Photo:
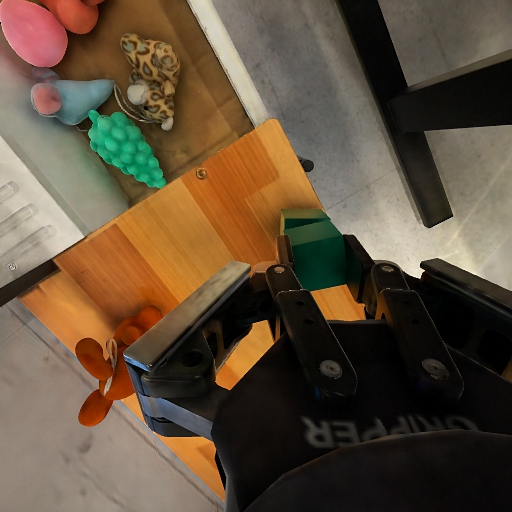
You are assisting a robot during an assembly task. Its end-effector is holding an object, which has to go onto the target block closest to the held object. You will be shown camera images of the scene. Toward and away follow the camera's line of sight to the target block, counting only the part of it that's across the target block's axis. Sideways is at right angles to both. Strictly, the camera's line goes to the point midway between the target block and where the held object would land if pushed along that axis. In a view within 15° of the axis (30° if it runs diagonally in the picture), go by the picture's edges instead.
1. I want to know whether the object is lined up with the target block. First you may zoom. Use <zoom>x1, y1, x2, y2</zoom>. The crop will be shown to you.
<zoom>270, 200, 370, 300</zoom>
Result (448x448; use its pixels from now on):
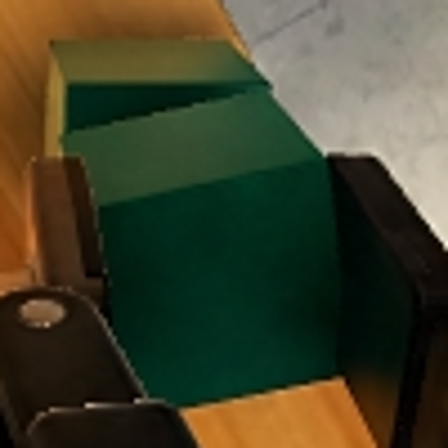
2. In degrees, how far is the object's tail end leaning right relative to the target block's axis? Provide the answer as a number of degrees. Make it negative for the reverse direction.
0
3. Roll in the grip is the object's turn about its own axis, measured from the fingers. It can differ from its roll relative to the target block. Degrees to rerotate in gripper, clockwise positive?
+12°
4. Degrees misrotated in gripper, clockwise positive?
-12°
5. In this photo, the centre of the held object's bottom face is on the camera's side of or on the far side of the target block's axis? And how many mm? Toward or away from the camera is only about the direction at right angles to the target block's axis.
Far side, 2 mm
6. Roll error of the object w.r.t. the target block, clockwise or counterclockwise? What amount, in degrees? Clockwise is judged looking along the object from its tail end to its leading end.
Counterclockwise, 13 degrees
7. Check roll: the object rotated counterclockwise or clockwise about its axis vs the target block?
Counterclockwise
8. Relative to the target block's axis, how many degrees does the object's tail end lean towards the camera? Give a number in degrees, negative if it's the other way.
-1
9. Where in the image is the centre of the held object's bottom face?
(178, 209)
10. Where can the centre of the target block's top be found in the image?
(162, 183)
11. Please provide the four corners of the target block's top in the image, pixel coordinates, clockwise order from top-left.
(64, 82), (274, 81), (255, 278), (57, 278)
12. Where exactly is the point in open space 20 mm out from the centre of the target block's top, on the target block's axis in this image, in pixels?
(187, 233)
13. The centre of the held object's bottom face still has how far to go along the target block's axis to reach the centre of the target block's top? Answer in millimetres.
7 mm
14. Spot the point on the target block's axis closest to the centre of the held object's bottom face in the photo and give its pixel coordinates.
(170, 199)
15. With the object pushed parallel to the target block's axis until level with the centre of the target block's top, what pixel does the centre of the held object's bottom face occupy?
(169, 192)
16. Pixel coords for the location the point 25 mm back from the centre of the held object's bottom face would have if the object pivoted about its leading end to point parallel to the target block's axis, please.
(214, 279)
